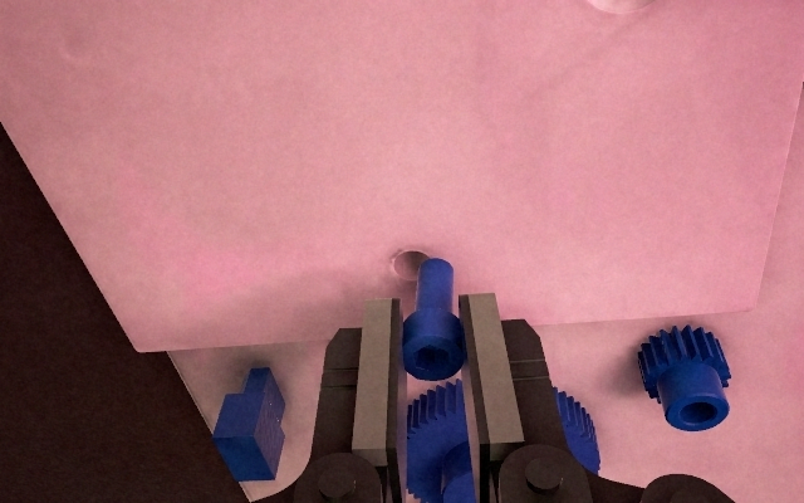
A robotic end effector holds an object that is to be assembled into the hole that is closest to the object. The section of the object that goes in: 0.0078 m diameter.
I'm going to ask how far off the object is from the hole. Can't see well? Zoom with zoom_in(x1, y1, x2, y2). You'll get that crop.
zoom_in(320, 230, 510, 420)
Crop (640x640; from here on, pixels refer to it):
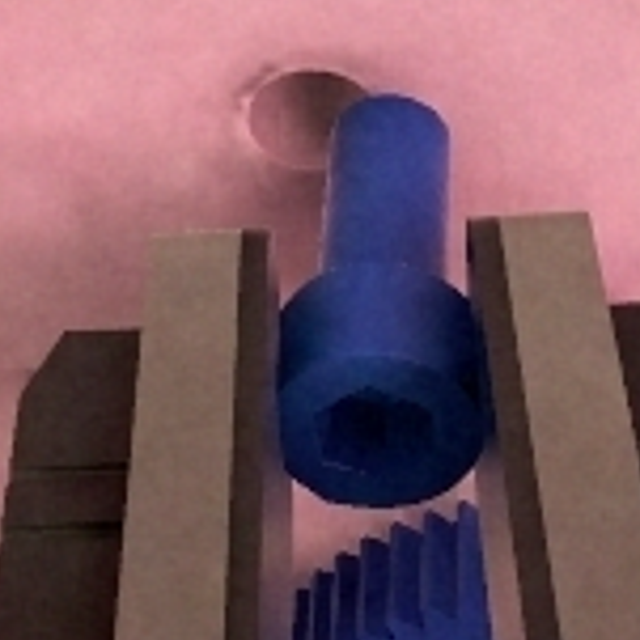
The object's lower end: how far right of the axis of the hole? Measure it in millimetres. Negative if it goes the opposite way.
5.0
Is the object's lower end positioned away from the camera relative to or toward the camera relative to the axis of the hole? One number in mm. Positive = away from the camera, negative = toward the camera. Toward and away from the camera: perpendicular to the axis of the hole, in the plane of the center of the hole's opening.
-0.3
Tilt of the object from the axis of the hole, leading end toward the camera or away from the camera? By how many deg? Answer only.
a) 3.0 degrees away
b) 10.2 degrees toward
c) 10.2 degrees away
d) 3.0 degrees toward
a
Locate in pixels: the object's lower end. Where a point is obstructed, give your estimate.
(390, 137)
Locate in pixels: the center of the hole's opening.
(313, 122)
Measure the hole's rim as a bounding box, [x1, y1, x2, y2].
[250, 73, 376, 170]
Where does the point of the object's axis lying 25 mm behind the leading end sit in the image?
(376, 414)
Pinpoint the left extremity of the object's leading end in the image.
(330, 133)
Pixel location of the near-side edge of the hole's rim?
(315, 73)
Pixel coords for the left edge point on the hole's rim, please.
(248, 118)
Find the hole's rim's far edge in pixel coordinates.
(311, 170)
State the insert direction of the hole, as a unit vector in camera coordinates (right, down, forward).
[0.06, -0.64, 0.77]
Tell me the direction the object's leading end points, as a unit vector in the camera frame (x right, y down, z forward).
[0.07, -0.60, 0.80]
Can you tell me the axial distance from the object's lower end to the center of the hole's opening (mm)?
1.4 mm
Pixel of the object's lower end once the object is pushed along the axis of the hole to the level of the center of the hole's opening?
(391, 123)
